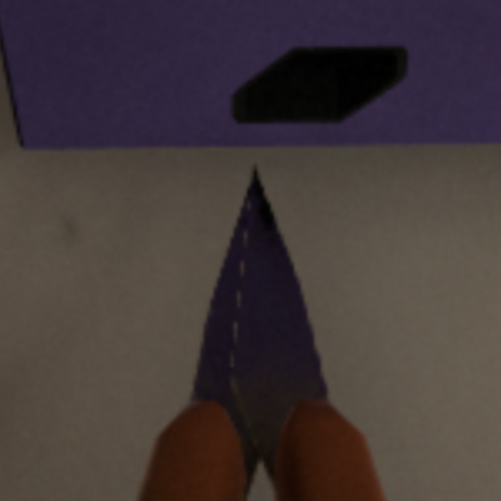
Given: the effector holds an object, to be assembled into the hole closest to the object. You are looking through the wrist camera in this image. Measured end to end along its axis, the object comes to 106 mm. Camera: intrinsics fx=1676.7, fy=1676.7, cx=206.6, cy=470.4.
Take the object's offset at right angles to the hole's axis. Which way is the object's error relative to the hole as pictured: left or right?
Left
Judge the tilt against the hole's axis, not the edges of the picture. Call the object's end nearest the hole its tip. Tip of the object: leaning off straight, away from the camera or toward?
Away
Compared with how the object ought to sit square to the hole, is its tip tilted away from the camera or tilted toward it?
Away from the camera
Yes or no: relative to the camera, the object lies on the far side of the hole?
Yes
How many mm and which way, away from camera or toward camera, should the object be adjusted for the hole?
5.2 mm toward the camera.
